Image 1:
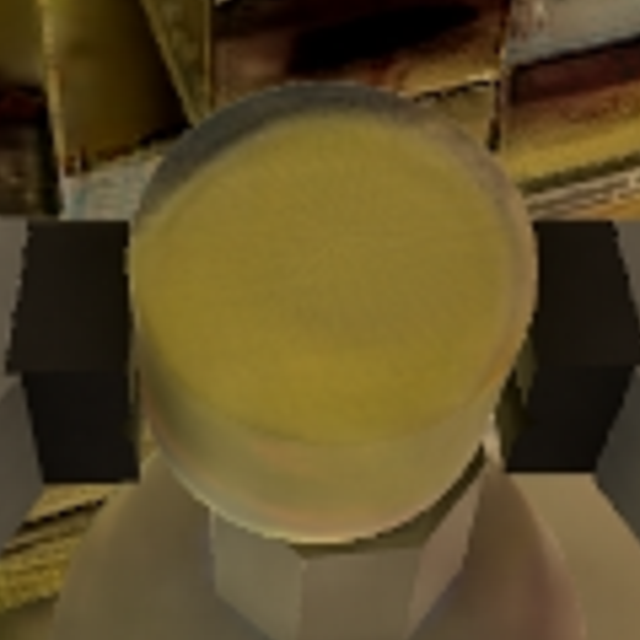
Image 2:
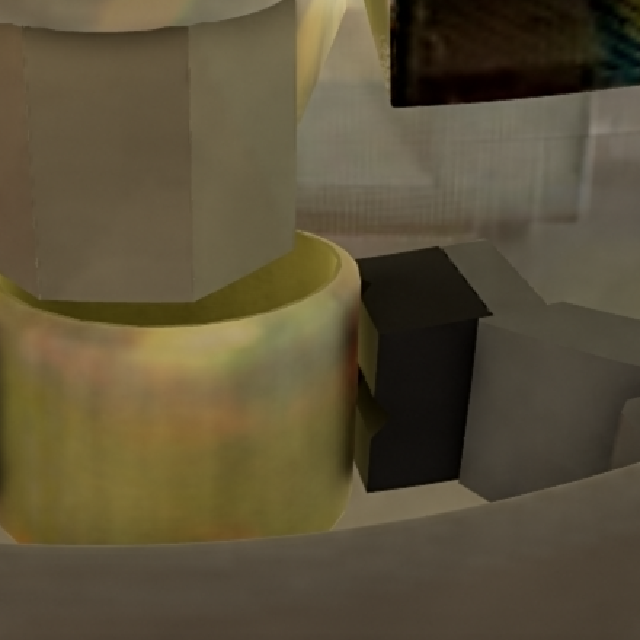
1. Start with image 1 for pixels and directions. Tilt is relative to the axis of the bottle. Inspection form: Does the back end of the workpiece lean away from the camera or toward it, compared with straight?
The back end leans 10° toward the camera.
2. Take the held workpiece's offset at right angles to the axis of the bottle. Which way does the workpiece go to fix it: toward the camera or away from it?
Toward the camera, 2.4 mm.
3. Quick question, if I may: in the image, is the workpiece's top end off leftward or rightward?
It is off 2° rightward.
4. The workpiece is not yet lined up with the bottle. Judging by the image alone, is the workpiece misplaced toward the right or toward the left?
Toward the left
